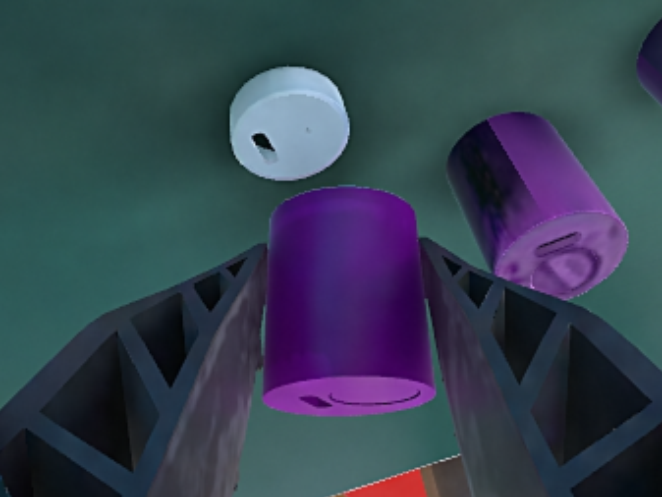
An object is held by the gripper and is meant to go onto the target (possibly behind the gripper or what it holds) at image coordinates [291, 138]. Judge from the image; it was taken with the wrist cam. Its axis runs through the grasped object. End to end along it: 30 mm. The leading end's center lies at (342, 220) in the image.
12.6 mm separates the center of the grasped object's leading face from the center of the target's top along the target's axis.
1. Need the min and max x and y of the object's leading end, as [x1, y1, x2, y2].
[269, 185, 415, 250]
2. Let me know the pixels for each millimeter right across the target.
5.2
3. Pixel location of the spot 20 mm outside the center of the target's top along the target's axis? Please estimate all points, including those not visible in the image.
(306, 215)
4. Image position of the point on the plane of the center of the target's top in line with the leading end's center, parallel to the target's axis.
(331, 174)
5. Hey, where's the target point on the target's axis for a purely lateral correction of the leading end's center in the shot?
(300, 184)
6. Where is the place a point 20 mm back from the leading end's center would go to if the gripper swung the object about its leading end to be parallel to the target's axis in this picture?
(365, 313)
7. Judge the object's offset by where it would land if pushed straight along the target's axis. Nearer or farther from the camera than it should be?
farther
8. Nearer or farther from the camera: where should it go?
nearer
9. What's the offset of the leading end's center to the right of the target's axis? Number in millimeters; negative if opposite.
6
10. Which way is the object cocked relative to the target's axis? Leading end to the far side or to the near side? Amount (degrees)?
16° to the near side
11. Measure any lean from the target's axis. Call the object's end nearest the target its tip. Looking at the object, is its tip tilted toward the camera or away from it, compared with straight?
toward
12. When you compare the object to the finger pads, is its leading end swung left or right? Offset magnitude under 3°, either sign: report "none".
none
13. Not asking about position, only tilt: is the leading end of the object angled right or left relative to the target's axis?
right
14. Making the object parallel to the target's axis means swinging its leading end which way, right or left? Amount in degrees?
11° left
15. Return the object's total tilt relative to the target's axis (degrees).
19
